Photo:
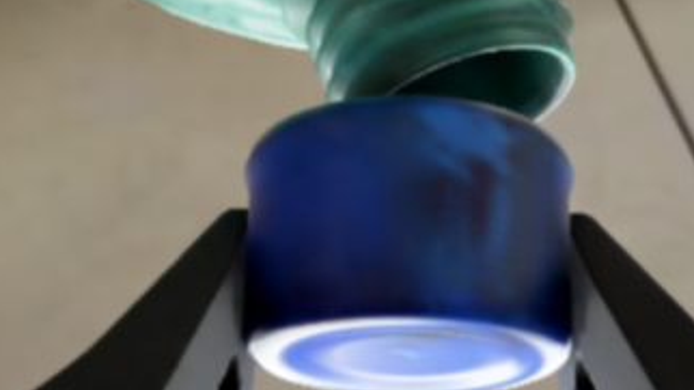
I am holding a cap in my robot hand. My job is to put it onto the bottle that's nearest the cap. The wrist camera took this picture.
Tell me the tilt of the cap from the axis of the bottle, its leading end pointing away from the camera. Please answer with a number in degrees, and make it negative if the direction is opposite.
3.1
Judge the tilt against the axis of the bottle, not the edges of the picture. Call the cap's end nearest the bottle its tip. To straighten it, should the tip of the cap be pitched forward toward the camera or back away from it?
The tip should be pitched forward toward the camera.
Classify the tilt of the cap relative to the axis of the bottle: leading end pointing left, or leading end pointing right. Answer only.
Right
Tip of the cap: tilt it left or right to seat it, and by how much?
Left by 17.4°
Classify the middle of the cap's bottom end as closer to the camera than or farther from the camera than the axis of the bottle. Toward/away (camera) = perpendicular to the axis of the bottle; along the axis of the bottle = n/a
Closer
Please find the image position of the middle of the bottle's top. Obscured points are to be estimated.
(467,108)
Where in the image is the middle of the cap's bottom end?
(409,167)
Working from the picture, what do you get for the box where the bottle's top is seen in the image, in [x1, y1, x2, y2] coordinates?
[354, 42, 578, 165]
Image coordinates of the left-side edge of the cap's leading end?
(253,176)
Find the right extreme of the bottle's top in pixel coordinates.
(578,69)
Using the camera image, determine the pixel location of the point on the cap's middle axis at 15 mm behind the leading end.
(407,308)
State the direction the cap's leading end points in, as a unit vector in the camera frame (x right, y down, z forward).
[0.02, -0.83, 0.56]
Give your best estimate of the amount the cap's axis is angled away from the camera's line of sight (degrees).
66.5
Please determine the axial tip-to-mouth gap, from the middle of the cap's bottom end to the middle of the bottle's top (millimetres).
6.8
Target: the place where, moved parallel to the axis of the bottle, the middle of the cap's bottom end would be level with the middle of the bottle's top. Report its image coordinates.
(391,113)
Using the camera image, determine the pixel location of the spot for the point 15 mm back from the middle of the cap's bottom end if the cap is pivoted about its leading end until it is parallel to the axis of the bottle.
(453,301)
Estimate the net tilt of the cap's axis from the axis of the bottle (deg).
17.7
